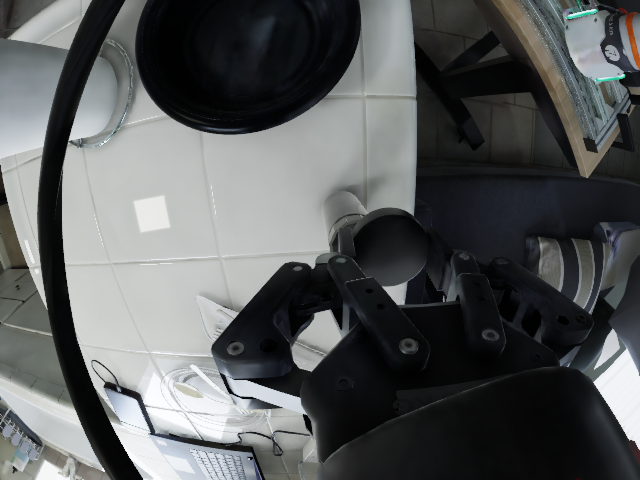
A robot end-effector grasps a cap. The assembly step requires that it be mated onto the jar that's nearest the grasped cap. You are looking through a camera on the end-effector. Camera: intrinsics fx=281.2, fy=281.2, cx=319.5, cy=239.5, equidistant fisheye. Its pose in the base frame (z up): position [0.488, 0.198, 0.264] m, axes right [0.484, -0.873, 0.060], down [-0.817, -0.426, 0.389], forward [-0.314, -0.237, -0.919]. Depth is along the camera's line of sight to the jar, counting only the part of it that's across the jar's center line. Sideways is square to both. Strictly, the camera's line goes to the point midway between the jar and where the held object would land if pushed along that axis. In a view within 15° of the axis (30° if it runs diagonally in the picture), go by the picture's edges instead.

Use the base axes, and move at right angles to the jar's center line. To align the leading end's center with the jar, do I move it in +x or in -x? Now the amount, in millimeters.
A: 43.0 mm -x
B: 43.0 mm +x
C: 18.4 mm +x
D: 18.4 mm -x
D
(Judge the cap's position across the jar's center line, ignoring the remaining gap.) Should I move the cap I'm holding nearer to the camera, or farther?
I should move it farther.
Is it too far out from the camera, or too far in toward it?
Too far in toward the camera, 6.4 mm.
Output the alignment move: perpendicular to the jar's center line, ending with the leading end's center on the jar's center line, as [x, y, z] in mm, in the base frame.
[-18.4, 3.5, 0.0]
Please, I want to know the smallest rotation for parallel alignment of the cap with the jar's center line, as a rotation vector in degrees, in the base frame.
[4, 5, 0]
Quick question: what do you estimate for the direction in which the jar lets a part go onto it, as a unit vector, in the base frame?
[0.00, 0.00, -1.00]
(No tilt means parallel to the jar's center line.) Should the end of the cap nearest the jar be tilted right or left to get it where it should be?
left
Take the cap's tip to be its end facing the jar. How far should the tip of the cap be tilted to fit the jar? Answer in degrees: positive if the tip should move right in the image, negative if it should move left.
-7°
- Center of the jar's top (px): (357, 246)
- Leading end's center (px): (387, 243)
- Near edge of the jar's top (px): (343, 223)
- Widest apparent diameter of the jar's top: 56 px
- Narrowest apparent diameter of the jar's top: 50 px
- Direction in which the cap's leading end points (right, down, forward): [0.04, -0.44, 0.90]
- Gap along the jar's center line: 28.5 mm
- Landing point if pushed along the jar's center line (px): (375, 226)
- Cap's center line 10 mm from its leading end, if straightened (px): (392, 250)
